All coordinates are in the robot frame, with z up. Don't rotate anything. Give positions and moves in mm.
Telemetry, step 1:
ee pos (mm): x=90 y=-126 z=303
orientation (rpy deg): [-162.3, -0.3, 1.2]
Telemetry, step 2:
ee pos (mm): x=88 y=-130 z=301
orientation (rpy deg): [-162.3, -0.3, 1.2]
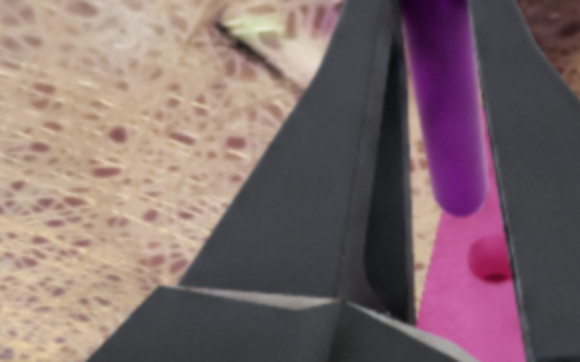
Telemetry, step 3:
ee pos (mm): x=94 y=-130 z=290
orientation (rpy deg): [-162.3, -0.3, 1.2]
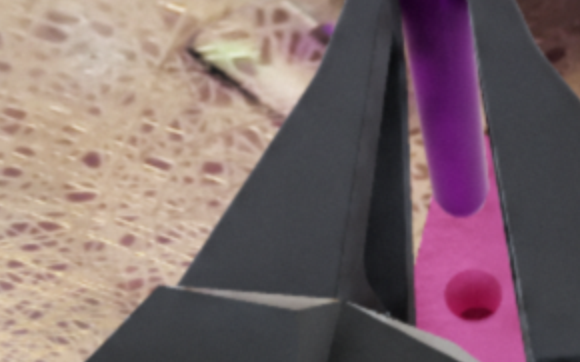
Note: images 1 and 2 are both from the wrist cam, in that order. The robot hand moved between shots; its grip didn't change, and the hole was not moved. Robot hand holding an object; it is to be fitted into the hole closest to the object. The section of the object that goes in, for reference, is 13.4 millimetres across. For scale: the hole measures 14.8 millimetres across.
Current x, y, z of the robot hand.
x=94 y=-130 z=290
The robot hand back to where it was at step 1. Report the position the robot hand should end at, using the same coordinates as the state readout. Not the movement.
x=90 y=-126 z=303
